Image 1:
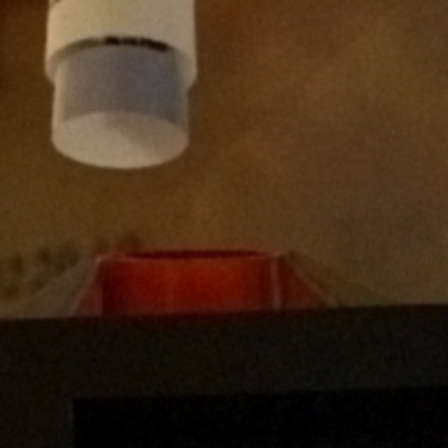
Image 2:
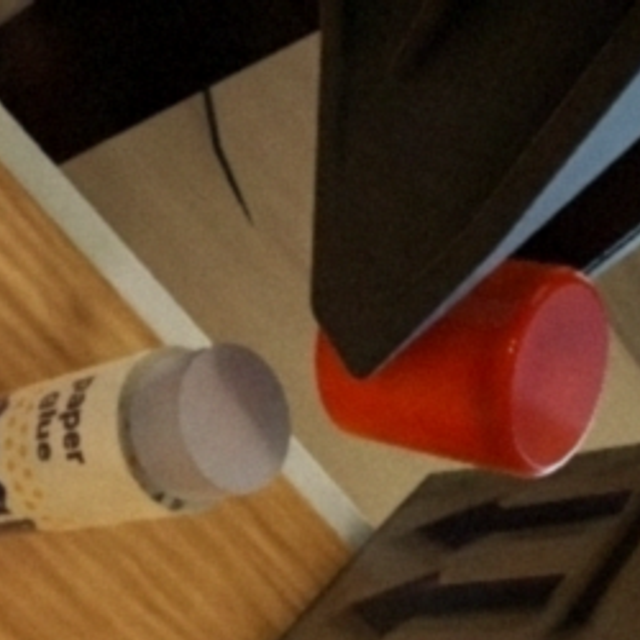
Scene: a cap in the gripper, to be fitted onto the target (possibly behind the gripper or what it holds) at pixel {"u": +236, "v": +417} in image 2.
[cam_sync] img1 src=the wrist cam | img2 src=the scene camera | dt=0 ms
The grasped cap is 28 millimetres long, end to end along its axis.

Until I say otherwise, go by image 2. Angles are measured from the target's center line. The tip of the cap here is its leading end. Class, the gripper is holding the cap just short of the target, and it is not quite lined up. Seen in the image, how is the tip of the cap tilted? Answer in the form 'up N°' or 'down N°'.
up 20°
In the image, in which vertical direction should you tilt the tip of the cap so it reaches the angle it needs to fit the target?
Down
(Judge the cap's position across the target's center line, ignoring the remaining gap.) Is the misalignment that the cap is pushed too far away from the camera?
Yes
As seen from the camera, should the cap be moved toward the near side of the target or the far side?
near
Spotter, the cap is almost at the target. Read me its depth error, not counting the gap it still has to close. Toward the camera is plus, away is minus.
-11 mm
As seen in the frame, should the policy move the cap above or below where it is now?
Below
